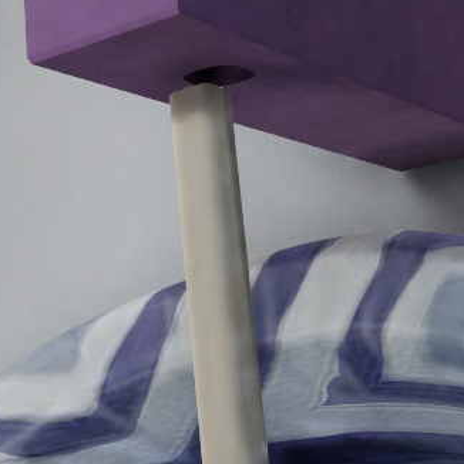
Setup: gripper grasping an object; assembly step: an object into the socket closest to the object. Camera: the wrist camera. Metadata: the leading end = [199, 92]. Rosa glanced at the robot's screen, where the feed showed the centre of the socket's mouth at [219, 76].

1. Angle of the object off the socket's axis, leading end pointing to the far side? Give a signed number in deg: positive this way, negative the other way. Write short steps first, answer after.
Leading end at [199, 92]
20 mm back along its center line: [220, 307]
If it were straight, that would be at [217, 309]
The difference has a component of 1.2 px to the near side
At about 1.37 px/mm, that's 1.2 / 1.37 = 0.9 mm
Its rear end leans asin(0.9 / 20) = 3° that way, so its leading end points to the far side
Answer: 3
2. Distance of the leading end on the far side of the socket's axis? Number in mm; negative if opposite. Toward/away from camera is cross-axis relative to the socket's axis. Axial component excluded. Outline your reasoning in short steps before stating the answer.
Leading end at [199, 92], socket at [219, 76]
Gap along the axis ≈ 2.4 mm
Pushed straight in, it lands at [197, 67]
Its miss has a component of 10.6 px to the near side
Scale that way ≈ 3.24 px/mm
Offset = 10.6 / 3.24 = 3.3 mm
Answer: -3.3
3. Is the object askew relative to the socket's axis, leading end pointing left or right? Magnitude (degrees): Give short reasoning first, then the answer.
Leading end at [199, 92]
20 mm back along its center line: [220, 307]
If it were straight, that would be at [217, 309]
The difference has a component of 3.2 px right
At about 11.39 px/mm, that's 3.2 / 11.39 = 0.3 mm
Its rear end leans asin(0.3 / 20) = 1° that way, so its leading end points left
Answer: Left, 1 deg
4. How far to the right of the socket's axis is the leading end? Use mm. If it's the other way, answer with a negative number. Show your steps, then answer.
Leading end at [199, 92], socket at [219, 76]
Gap along the axis ≈ 2.4 mm
Pushed straight in, it lands at [197, 67]
Its miss has a component of 20.7 px left
Scale that way ≈ 10.63 px/mm
Offset = 20.7 / 10.63 = 1.9 mm
Answer: -1.9
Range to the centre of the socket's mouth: 11.8 cm
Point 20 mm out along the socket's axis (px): [237, 285]
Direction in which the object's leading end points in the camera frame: [-0.10, -0.95, 0.30]
